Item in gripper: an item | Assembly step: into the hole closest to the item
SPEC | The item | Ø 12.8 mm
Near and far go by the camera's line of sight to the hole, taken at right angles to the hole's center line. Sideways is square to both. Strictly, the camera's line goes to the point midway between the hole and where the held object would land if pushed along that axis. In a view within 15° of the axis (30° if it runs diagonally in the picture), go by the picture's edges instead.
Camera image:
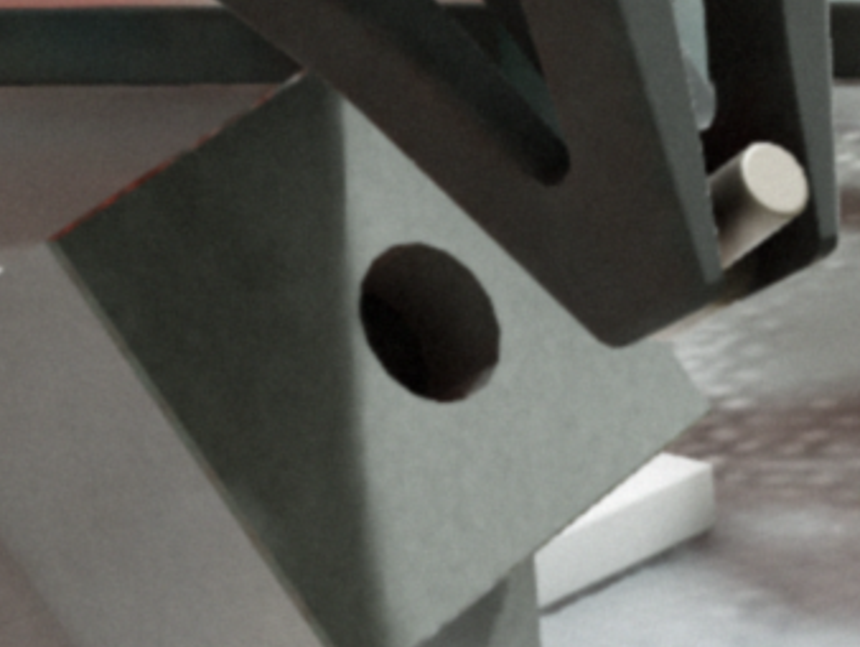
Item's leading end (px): (646,275)
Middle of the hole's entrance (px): (430,322)
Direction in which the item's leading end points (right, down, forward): [-0.59, 0.40, 0.70]
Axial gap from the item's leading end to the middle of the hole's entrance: 35.0 mm
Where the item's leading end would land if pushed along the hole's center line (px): (420,407)
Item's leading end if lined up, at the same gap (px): (654,187)

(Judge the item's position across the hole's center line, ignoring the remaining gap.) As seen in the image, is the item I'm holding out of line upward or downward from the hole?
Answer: downward

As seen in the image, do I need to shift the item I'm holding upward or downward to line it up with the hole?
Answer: upward

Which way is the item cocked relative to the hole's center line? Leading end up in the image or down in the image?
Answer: Down

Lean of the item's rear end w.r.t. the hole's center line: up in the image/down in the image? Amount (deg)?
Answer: Up, 4.5°

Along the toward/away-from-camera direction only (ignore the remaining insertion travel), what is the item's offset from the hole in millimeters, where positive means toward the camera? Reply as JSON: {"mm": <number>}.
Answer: {"mm": 6.3}

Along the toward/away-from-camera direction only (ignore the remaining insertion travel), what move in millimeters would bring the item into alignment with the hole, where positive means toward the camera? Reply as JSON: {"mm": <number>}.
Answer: {"mm": -6.3}
